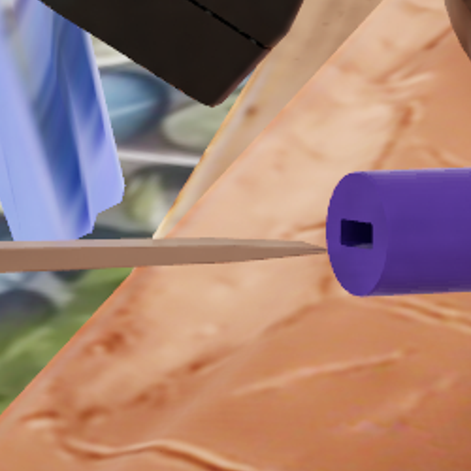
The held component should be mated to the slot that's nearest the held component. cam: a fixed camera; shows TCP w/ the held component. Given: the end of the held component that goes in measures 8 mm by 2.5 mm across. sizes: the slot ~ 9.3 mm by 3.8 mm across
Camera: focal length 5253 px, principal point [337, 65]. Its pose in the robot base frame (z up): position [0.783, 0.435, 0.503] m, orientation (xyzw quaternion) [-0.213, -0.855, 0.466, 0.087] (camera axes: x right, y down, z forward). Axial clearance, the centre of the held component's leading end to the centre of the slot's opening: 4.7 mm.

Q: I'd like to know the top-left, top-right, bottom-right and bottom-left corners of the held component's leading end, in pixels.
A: [300, 239], [327, 248], [327, 254], [299, 245]
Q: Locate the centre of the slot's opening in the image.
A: [356, 234]
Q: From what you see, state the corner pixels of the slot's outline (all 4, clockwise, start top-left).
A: [340, 218], [372, 223], [372, 249], [340, 244]
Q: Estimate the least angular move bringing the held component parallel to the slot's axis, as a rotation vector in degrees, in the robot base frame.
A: [0, 1, 0]
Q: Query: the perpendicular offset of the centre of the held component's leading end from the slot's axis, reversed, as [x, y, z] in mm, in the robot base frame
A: [-1.1, 2.8, 3.4]
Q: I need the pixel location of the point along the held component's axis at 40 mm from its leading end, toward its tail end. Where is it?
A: [64, 254]
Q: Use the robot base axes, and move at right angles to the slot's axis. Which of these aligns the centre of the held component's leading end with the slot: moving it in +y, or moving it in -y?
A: +y
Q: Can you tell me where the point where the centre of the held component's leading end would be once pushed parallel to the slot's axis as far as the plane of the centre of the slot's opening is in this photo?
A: [342, 245]
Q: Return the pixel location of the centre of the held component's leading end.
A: [313, 247]
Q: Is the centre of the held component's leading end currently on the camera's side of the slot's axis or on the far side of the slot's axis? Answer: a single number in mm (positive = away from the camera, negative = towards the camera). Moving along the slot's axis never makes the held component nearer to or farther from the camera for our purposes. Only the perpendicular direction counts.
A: 4
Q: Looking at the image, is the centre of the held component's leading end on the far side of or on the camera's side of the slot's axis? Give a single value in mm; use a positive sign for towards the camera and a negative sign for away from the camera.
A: -4
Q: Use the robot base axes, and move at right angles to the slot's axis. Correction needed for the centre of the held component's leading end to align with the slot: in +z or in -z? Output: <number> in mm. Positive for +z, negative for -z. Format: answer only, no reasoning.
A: 3
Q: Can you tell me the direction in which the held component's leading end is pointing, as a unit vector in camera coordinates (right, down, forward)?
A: [0.87, -0.01, 0.50]
